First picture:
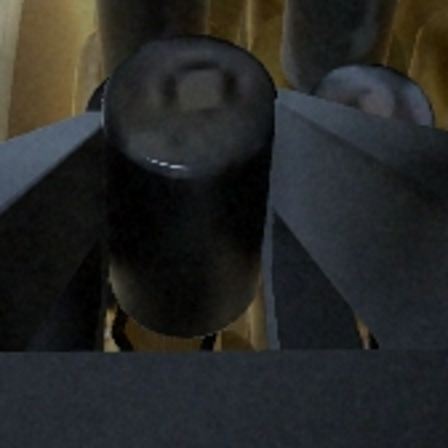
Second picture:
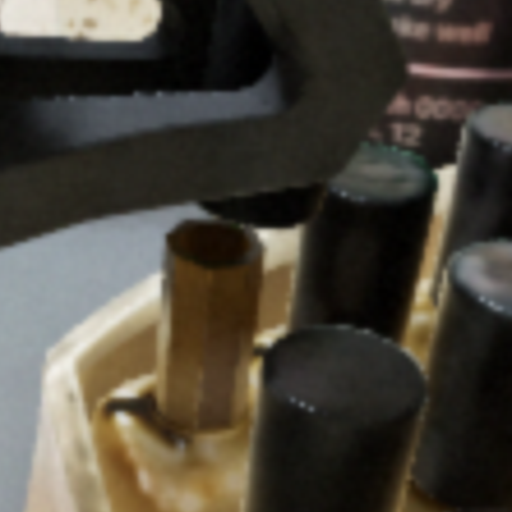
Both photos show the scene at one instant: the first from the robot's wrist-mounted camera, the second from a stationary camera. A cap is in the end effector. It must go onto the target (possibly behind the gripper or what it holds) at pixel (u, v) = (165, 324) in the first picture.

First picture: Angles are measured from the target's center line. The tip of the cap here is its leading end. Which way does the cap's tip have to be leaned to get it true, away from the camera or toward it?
Away

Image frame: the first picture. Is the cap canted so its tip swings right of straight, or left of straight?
Left

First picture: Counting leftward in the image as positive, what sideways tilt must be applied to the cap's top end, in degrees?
2°

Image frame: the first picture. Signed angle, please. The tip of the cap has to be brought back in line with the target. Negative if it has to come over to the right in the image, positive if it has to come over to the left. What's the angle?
-2°

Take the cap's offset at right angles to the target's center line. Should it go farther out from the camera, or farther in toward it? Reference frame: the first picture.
Farther in toward the camera, 2.8 mm.

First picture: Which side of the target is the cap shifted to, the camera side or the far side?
The far side, 2.8 mm.

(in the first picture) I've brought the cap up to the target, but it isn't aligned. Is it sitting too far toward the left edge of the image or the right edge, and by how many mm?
The right edge, 2.4 mm

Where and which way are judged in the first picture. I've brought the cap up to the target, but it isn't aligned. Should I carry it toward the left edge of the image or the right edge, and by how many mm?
The left edge, 2.4 mm
